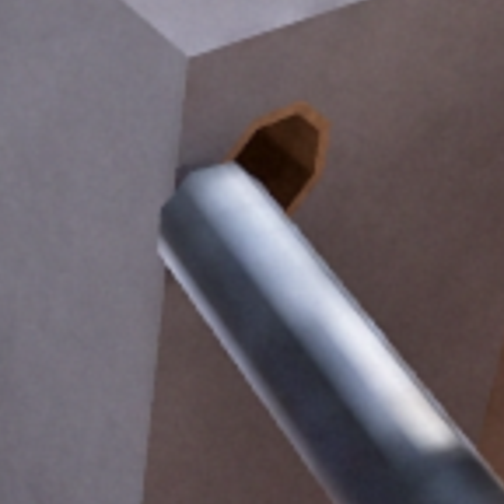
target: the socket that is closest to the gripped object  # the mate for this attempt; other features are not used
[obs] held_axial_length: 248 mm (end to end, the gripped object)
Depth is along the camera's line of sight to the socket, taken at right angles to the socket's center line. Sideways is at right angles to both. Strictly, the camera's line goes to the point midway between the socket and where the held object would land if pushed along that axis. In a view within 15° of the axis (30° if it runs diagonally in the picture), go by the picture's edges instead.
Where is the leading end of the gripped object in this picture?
(206, 213)
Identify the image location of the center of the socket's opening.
(270, 173)
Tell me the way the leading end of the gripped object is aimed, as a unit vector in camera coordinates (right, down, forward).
[-0.34, -0.44, 0.83]
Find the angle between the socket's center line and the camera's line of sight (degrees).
54°
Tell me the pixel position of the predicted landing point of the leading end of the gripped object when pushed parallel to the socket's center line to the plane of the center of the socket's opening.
(193, 201)
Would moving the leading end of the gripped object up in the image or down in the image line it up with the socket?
Up
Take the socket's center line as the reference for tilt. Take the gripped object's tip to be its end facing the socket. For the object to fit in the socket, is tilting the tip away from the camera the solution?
No
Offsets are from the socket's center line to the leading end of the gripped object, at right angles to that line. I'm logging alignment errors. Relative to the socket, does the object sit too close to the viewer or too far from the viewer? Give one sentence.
It sits too close to the viewer.
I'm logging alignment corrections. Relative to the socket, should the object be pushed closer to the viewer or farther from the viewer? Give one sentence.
It should be pushed farther from the viewer.
